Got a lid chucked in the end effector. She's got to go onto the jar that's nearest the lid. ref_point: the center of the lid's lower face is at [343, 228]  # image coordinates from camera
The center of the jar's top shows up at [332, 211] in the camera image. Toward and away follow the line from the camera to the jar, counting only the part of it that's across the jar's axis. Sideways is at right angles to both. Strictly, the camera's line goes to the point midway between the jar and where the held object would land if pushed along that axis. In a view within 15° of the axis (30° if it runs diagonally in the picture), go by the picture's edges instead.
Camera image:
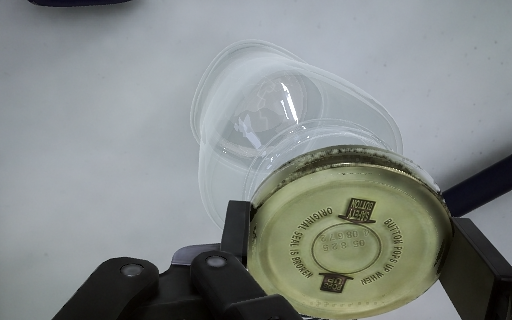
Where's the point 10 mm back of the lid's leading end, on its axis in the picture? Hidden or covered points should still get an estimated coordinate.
[346, 249]
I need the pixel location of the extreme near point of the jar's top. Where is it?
[286, 147]
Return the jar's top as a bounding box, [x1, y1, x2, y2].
[248, 130, 411, 284]
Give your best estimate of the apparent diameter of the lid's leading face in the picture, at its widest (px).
203 px
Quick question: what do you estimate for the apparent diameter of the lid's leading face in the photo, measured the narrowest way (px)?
153 px
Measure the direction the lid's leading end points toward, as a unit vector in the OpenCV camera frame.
[0.04, -0.55, 0.84]
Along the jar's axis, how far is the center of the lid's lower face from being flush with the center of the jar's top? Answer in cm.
1.33 cm
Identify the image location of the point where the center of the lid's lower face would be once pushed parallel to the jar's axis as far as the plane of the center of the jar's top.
[331, 211]
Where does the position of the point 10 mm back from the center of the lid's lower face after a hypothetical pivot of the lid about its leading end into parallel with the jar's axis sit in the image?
[353, 243]
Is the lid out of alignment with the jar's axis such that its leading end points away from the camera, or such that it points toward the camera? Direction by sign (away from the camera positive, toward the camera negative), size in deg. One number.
-5.5
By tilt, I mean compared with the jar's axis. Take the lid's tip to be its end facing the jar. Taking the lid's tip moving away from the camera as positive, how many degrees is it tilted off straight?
-5.5°
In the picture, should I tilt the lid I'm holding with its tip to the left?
Yes
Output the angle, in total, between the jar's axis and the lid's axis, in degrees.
18.0°
